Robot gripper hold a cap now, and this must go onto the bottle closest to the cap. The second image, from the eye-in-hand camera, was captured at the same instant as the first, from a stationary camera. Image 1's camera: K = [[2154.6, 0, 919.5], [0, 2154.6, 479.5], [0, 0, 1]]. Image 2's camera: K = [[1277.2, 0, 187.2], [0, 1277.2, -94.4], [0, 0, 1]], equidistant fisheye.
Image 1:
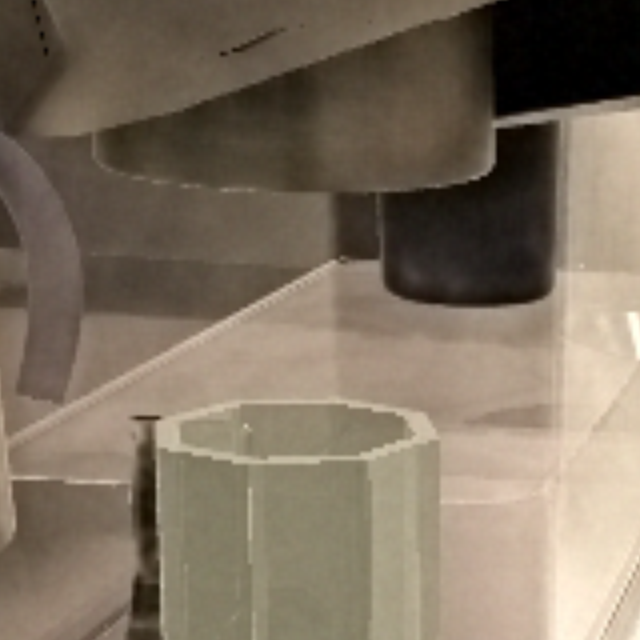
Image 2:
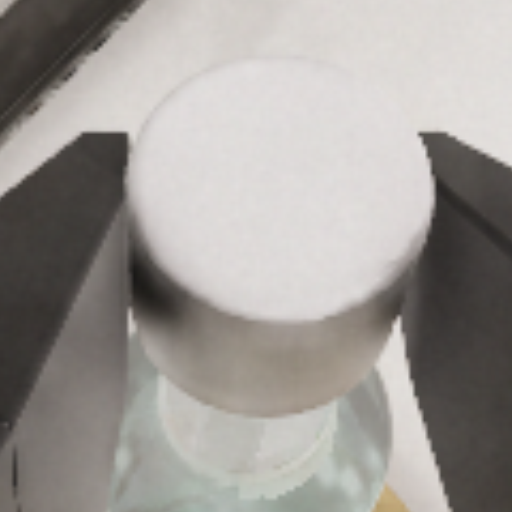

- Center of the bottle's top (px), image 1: x=297, y=429
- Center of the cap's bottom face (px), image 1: x=298, y=163
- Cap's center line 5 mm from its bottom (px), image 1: x=296, y=79
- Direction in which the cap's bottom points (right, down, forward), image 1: [-0.06, 0.96, 0.28]
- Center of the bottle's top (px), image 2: x=259, y=339
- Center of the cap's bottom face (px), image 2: x=263, y=293
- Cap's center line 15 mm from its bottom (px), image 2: x=275, y=214
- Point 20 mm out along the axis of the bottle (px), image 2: x=275, y=248
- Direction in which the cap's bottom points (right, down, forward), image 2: [-0.01, 0.66, 0.75]
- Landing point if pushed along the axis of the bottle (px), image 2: x=251, y=366
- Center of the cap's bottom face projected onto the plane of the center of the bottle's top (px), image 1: x=304, y=440
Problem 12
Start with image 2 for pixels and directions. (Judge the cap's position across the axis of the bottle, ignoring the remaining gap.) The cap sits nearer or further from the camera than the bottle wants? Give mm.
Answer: Nearer, 3.1 mm.
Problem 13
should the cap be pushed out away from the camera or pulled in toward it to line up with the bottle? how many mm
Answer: pushed out away from the camera, 3.1 mm
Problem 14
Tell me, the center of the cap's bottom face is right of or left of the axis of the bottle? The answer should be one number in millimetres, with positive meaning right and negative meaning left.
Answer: -0.4
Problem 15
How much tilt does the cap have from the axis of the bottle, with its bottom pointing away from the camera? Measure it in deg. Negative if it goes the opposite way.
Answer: 1.4
